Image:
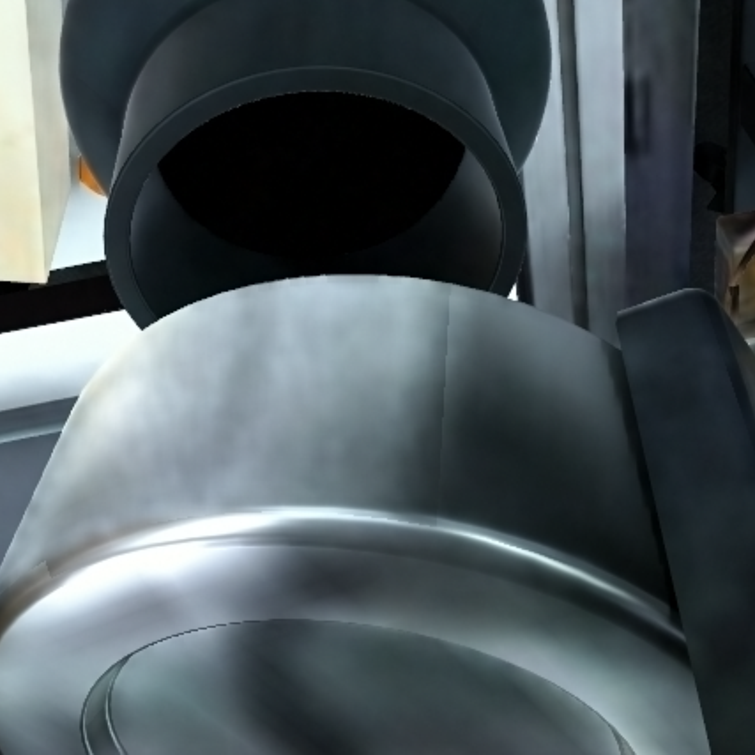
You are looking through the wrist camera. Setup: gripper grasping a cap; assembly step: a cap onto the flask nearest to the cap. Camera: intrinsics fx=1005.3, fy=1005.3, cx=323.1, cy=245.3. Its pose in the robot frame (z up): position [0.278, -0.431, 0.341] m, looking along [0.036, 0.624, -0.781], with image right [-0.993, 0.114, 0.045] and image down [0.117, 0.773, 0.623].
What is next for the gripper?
Swing the cap's rear end 10.3 degrees to the right and 2.1 degrees further from the camera, pivoting on its leading end. Move the cap 4.2 mm to the left and 0.5 mm nearer to the camera. Then guide it straight on.
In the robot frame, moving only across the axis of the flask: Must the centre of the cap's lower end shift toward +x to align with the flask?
Yes
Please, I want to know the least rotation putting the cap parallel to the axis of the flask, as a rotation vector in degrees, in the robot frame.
[-2, -10, 0]
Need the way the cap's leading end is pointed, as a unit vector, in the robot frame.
[-0.18, 0.04, -0.98]
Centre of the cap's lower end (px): (383, 525)
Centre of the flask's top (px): (317, 255)
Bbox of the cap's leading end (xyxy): [65, 268, 728, 700]
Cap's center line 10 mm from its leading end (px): (372, 629)
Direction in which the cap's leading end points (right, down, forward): [0.14, -0.60, 0.79]
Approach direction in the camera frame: [-0.04, -0.62, 0.78]
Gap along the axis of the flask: 37.0 mm
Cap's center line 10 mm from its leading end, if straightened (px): (395, 631)
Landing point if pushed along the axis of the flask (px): (354, 256)
